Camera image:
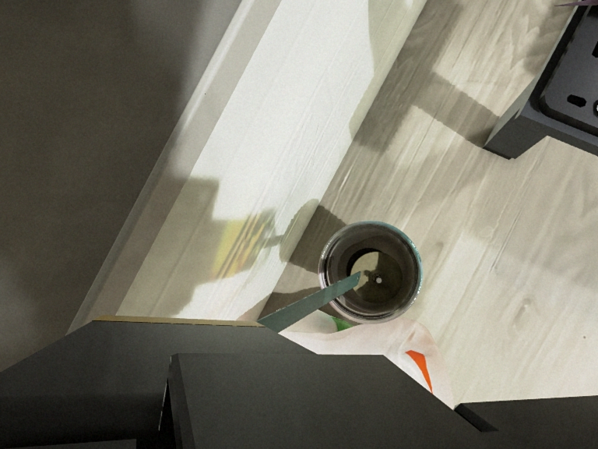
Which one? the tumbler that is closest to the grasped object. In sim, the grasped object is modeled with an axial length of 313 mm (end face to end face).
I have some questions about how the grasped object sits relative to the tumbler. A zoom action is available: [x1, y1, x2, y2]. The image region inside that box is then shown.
[270, 130, 510, 370]
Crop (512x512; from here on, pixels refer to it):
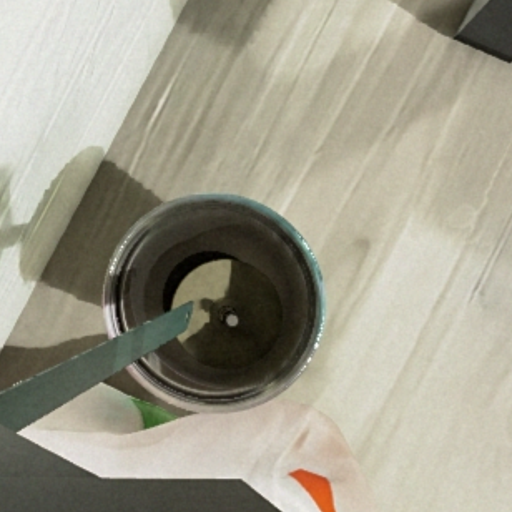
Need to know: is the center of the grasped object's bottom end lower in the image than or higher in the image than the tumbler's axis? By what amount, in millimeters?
lower, 4 mm
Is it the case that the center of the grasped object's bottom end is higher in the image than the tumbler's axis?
no
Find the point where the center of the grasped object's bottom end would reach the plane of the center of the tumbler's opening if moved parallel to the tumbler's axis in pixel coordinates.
(192, 312)
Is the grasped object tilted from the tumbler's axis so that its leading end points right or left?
right
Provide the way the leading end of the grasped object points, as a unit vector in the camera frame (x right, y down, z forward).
[0.39, 0.00, 0.92]
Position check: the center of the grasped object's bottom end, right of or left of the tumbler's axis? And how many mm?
left, 8 mm
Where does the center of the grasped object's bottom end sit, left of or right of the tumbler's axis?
left
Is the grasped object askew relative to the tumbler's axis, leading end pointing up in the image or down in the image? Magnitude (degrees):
up, 5°
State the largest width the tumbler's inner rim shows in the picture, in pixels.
214 px
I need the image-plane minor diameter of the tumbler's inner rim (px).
207 px
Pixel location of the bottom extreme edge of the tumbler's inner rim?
(213, 408)
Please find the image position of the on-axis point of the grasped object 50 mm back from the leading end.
(158, 330)
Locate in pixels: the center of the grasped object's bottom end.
(191, 312)
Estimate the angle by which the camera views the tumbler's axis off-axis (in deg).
2°
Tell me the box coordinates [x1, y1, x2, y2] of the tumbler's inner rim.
[108, 198, 320, 407]
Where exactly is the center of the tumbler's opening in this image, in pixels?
(211, 301)
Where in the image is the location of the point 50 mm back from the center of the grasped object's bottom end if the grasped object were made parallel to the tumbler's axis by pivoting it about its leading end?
(185, 318)
